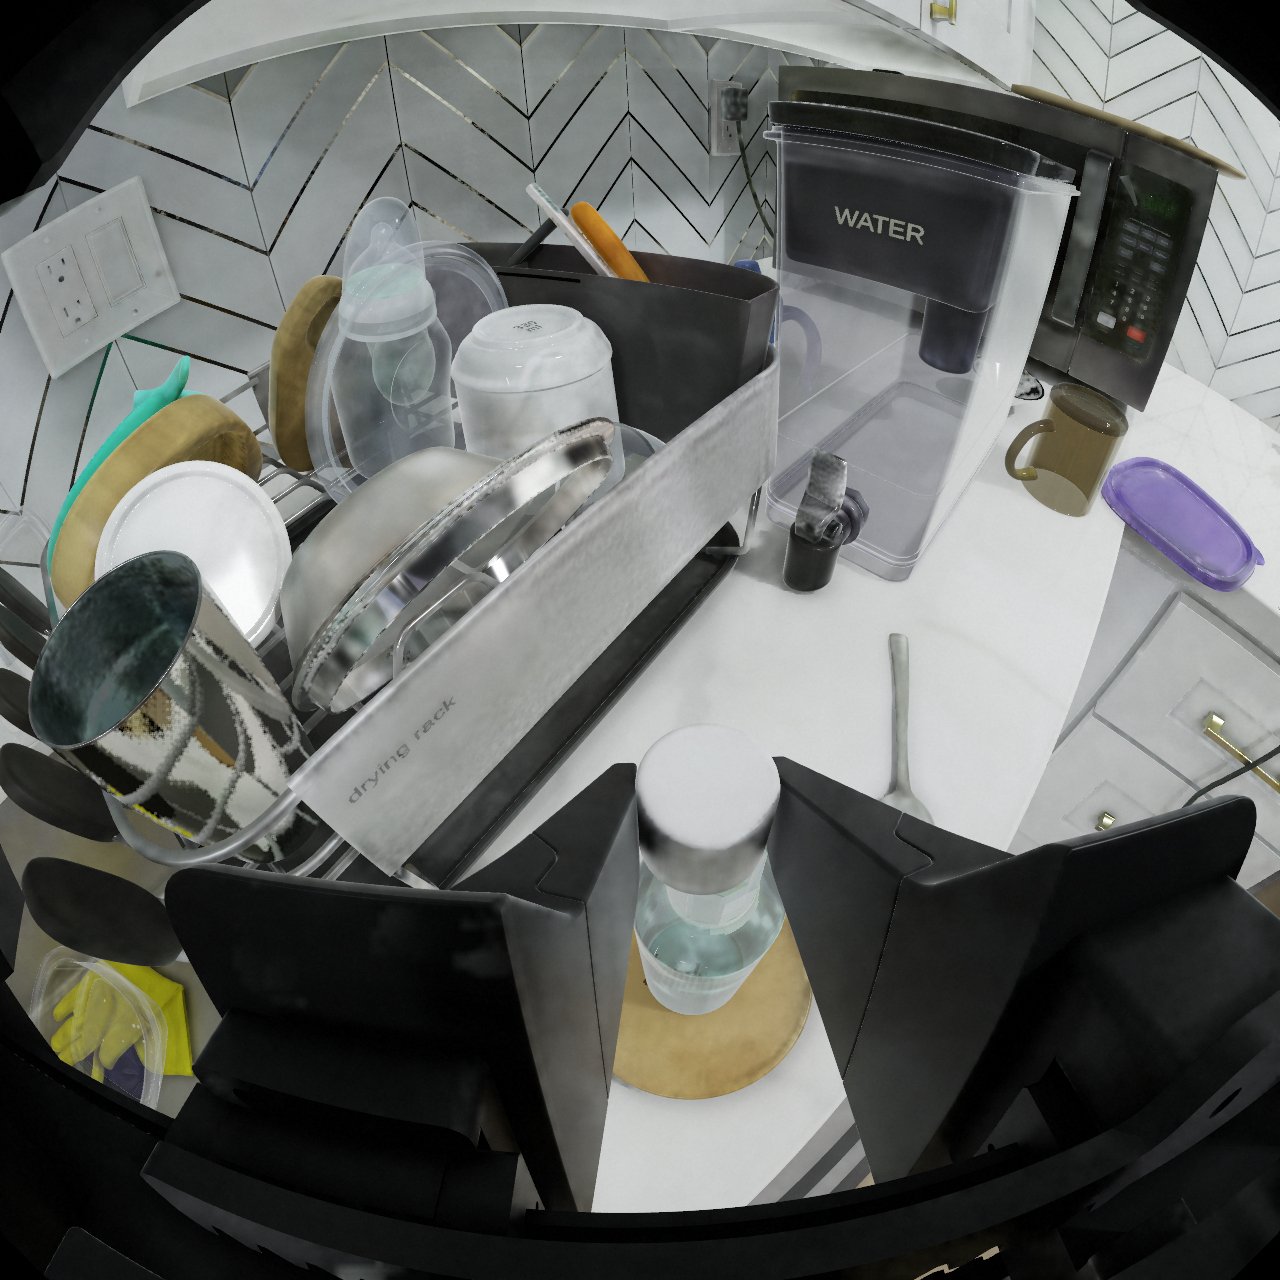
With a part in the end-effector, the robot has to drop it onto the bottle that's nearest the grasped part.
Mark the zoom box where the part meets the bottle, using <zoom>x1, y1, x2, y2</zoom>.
<zoom>590, 740, 820, 970</zoom>
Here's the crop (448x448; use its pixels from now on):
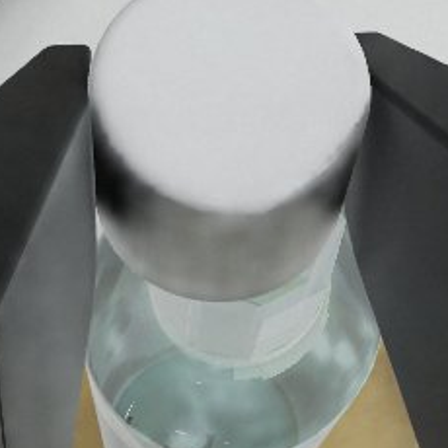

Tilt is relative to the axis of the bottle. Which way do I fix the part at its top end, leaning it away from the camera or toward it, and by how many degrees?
Toward the camera, 3°

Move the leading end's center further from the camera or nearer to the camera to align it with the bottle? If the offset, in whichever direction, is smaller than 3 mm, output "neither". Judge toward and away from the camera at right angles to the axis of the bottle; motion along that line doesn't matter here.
neither

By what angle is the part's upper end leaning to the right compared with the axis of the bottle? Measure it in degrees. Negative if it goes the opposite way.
-1

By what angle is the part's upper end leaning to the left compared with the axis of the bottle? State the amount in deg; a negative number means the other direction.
1
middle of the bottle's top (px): (252, 230)
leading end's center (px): (218, 189)
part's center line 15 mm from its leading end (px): (226, 114)
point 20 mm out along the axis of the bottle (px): (271, 149)
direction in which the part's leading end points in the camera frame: [0.04, 0.69, 0.73]

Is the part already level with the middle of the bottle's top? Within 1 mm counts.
no
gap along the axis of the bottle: 0.3 cm
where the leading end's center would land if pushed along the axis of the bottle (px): (216, 202)
